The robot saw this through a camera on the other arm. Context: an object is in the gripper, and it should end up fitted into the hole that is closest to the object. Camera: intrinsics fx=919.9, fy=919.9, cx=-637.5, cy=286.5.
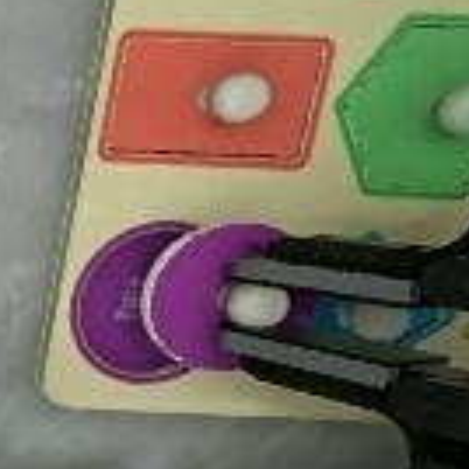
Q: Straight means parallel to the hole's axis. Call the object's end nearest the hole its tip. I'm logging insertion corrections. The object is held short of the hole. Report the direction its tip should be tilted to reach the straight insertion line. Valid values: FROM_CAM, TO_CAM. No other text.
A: TO_CAM
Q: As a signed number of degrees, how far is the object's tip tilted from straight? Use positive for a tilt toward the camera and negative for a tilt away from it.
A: -6°
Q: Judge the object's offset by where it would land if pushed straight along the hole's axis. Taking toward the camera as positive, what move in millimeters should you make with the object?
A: 8.8 mm
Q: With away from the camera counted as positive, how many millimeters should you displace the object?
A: -8.8 mm
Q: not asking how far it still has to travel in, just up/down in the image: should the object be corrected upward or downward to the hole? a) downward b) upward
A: a
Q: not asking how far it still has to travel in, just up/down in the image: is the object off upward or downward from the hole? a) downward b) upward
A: b
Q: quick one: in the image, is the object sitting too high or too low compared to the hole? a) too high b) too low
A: a
